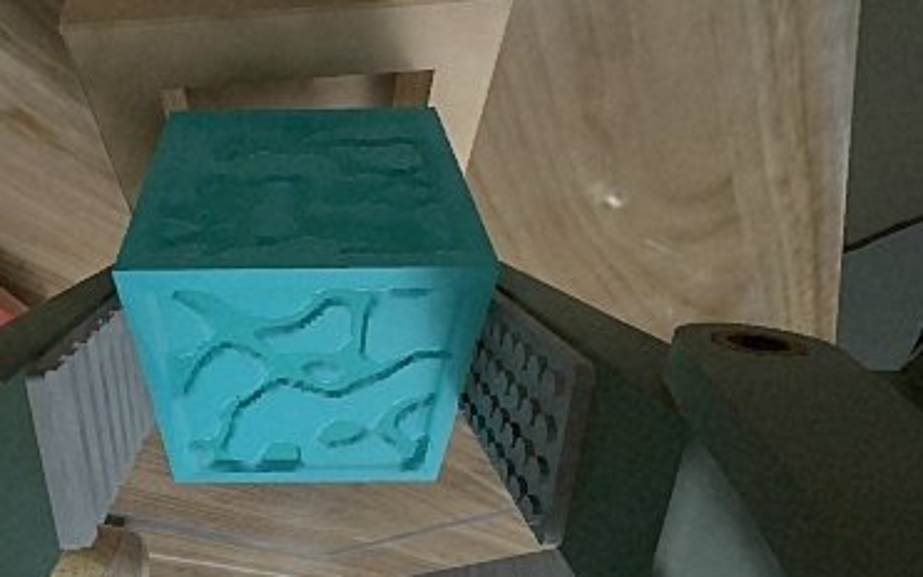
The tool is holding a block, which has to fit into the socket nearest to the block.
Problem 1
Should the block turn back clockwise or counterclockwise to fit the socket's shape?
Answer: counterclockwise
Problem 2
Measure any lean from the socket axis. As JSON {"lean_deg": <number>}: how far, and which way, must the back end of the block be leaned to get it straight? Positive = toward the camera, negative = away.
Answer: {"lean_deg": -13.8}
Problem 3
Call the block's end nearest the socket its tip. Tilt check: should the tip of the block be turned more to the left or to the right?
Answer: left
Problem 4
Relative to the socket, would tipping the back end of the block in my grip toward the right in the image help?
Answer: Yes
